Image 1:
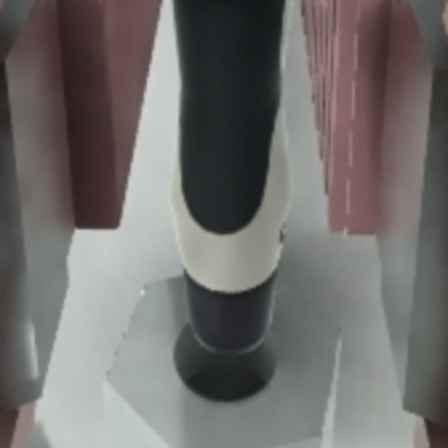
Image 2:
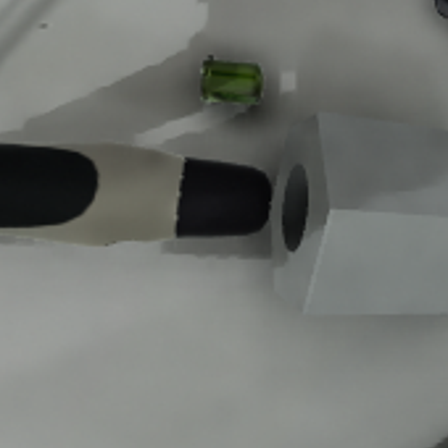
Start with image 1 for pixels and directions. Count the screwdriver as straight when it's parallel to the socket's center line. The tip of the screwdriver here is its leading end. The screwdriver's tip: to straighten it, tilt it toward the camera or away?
Away, by 3.7°.
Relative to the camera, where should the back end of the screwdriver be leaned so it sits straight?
Toward the camera
